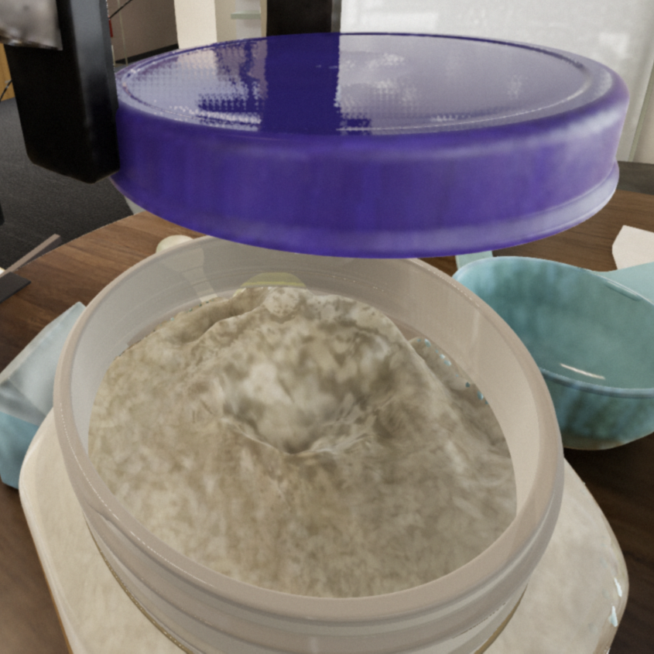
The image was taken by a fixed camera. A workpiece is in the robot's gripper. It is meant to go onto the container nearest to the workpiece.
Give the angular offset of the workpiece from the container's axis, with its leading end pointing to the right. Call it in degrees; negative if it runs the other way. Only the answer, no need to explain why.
-1
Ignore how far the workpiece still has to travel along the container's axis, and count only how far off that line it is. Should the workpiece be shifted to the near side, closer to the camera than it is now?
Yes
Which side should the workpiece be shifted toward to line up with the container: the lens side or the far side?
the lens side
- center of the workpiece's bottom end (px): (322,134)
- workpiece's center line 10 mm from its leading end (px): (324,89)
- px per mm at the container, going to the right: 5.3
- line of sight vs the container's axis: 48°
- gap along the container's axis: 32 mm
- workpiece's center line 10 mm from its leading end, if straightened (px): (323,89)
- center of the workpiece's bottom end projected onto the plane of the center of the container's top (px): (319,259)
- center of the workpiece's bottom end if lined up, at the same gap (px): (277,187)
